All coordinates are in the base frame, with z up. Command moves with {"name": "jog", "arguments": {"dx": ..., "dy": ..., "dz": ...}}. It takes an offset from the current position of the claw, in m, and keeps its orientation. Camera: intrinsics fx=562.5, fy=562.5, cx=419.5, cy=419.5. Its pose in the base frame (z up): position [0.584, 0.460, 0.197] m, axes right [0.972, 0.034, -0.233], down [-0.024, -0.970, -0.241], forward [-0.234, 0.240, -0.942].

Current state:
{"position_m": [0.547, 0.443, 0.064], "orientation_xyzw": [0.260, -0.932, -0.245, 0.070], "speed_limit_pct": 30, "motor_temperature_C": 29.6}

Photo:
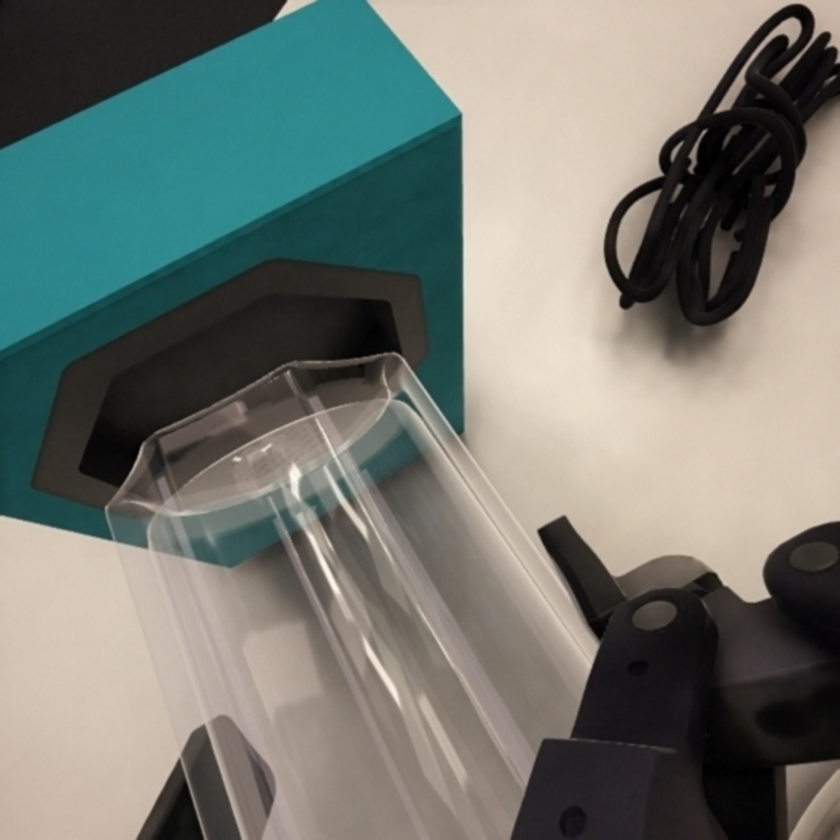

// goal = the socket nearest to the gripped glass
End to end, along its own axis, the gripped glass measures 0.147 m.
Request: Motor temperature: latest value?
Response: 29.6 C
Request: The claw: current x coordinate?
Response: 0.547
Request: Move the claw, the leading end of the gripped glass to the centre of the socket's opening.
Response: {"name": "jog", "arguments": {"dx": -0.003, "dy": 0.007, "dz": 0.001}}
